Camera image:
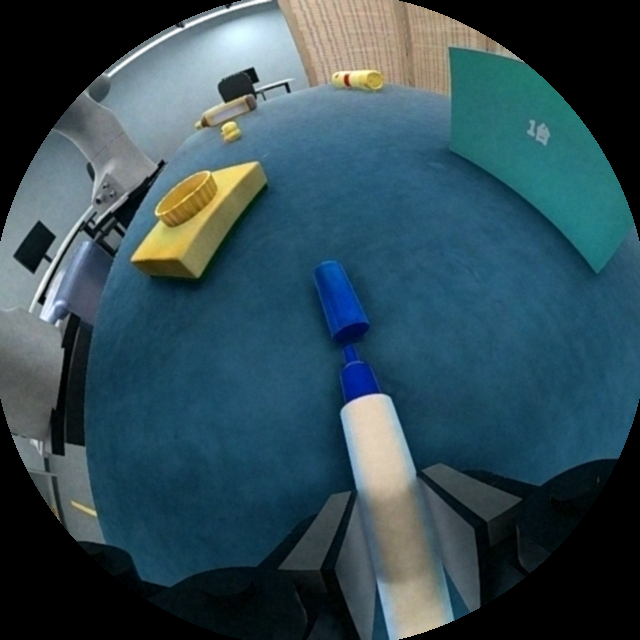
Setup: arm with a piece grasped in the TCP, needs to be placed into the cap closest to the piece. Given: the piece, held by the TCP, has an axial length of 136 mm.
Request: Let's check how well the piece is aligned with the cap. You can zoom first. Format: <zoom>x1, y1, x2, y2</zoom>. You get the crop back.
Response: <zoom>270, 280, 410, 420</zoom>
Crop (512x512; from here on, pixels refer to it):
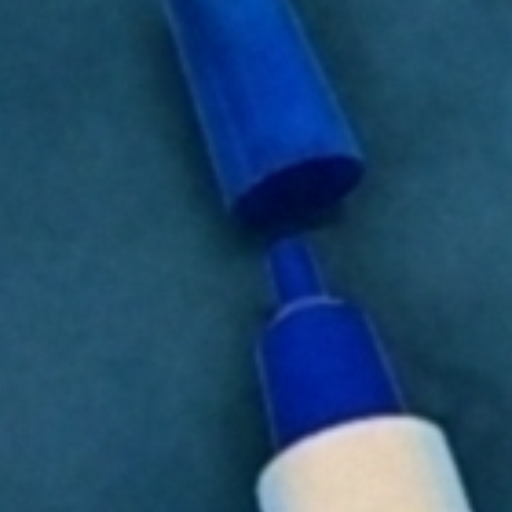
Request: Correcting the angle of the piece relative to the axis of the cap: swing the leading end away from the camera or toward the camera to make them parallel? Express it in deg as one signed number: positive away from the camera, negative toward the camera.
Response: -20
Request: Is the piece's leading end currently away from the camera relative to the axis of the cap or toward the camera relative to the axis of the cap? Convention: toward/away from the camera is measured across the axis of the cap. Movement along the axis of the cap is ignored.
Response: toward
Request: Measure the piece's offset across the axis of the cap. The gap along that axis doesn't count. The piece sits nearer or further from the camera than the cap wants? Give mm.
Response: Nearer, 2.5 mm.
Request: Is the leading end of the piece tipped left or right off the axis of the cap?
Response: right
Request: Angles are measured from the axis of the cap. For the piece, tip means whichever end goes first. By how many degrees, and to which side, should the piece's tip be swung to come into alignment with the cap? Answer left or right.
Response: 2 degrees, left
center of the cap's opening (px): (298, 193)
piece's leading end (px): (287, 252)
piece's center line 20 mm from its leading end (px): (344, 440)
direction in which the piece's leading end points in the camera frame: [-0.14, -0.65, 0.74]
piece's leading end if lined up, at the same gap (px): (319, 250)
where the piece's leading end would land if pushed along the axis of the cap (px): (266, 194)
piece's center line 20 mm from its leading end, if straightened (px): (359, 457)
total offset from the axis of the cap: 3.8 mm
